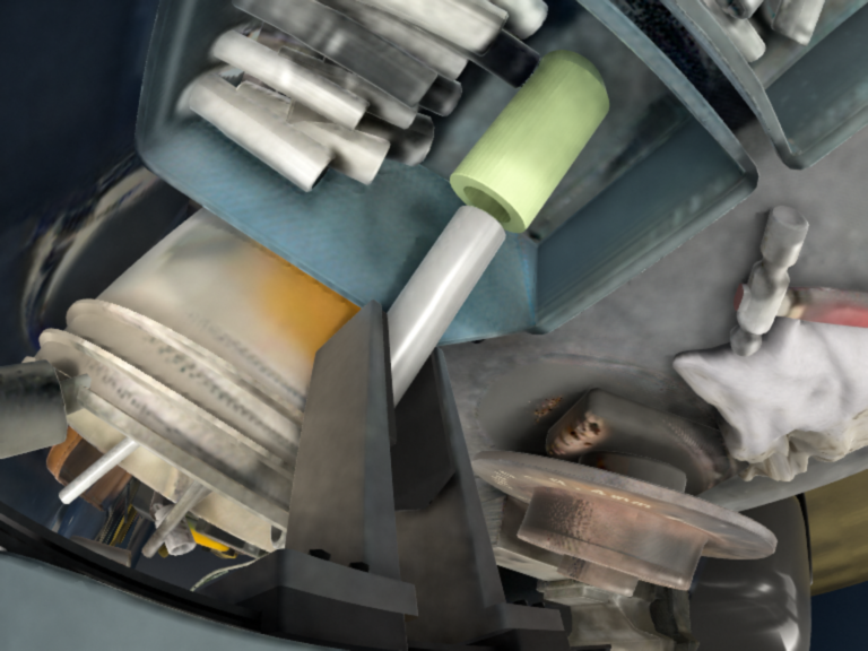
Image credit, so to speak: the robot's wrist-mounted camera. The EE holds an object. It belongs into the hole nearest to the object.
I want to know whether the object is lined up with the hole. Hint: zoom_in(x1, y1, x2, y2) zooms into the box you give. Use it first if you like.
zoom_in(340, 140, 570, 370)
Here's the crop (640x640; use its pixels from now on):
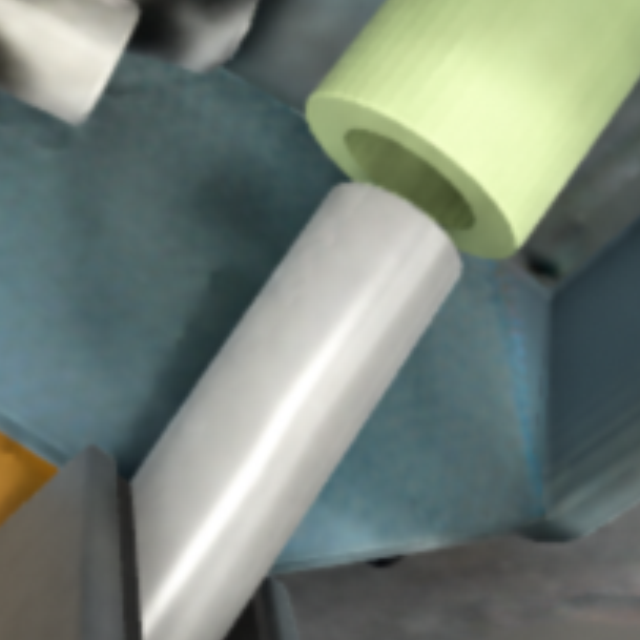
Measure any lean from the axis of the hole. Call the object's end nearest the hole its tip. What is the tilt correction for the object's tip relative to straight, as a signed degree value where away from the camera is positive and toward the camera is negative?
-6°
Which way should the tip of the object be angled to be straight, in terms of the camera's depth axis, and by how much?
Toward the camera, 6°
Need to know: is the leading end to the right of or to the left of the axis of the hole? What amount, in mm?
right, 2 mm
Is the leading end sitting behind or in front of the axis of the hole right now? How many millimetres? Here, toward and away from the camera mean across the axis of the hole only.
in front, 2 mm
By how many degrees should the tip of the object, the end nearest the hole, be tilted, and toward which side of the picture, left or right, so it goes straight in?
2° to the right
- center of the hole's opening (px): (409, 180)
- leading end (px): (399, 227)
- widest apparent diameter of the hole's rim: 158 px
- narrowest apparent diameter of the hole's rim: 49 px
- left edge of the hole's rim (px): (344, 133)
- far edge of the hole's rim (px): (395, 198)
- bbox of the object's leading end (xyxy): [334, 177, 465, 275]
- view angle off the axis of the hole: 72 degrees
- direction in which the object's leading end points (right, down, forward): [0.54, -0.83, 0.13]
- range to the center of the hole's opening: 15.9 cm
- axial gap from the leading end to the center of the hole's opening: 6 mm
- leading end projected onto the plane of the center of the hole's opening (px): (427, 188)
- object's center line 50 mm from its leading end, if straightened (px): (159, 557)
